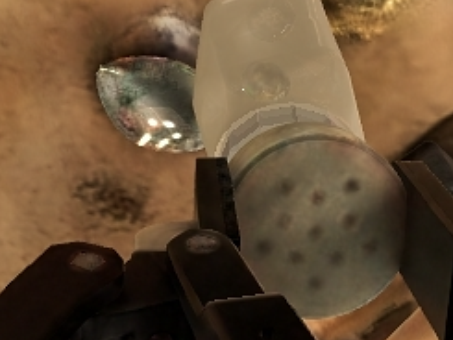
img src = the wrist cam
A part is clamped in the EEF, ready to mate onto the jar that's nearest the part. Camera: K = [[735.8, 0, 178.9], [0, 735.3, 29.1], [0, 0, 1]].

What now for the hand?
Tilt the part's tail end 7.5° left and 15.2° away from the camera, pivoting on its leading end. Move the part 2.1 mm left and 2.5 mm away from the camera. Then push it straight on.
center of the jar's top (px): (289, 184)
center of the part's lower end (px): (302, 205)
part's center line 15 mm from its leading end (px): (315, 228)
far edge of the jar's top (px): (299, 243)
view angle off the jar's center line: 32.7°
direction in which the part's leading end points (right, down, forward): [-0.02, -0.08, 1.00]
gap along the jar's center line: 13.4 mm
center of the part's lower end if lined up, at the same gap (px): (294, 216)
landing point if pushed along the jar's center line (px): (297, 174)
